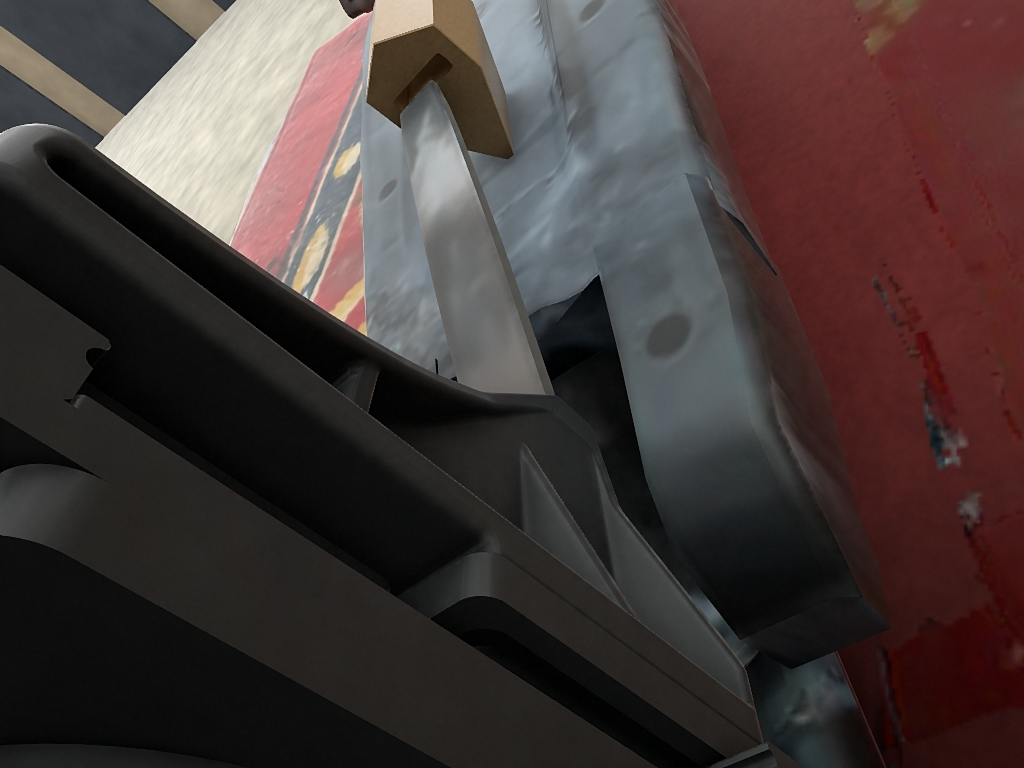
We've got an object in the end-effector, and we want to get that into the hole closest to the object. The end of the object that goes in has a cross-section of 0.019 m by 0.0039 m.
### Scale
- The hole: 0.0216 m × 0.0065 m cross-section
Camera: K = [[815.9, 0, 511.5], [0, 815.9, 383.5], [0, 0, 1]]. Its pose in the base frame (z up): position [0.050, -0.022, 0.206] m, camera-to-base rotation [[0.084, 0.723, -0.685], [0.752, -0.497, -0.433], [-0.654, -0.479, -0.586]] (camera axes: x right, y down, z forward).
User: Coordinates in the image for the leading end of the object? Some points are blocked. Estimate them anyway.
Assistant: (418, 98)

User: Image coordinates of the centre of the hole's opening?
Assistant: (422, 84)

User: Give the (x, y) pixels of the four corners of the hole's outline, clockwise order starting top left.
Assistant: (437, 51), (454, 65), (408, 116), (391, 103)

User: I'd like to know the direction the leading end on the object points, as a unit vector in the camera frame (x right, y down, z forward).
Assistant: [-0.23, -0.78, 0.58]

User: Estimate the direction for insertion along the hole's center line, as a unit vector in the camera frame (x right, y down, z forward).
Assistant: [-0.08, -0.72, 0.69]

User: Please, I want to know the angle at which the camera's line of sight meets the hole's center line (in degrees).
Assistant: 26°

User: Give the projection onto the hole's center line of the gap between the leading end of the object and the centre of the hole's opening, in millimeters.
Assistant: 3.8 mm

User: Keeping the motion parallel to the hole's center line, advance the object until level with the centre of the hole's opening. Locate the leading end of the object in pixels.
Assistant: (418, 92)

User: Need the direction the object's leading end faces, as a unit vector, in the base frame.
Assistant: [-0.98, -0.04, 0.18]

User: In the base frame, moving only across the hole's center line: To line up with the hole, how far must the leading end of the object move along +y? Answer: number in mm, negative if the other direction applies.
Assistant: 2.8

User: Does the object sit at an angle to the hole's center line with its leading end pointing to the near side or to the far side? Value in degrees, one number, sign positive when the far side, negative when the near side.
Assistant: -6

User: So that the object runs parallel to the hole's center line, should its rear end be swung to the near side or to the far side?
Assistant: Near side

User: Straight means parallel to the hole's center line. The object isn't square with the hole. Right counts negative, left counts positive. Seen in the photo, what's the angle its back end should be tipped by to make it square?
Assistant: 9°

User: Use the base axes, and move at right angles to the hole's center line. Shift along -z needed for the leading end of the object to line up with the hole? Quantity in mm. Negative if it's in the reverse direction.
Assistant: -0.8

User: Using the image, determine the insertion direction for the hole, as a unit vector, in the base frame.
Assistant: [-1.00, 0.00, 0.00]

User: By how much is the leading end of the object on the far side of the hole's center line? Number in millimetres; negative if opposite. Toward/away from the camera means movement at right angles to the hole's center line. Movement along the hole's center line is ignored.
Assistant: 2.6

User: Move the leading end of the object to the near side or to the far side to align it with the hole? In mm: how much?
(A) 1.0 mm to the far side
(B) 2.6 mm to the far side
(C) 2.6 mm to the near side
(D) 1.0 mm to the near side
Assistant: C
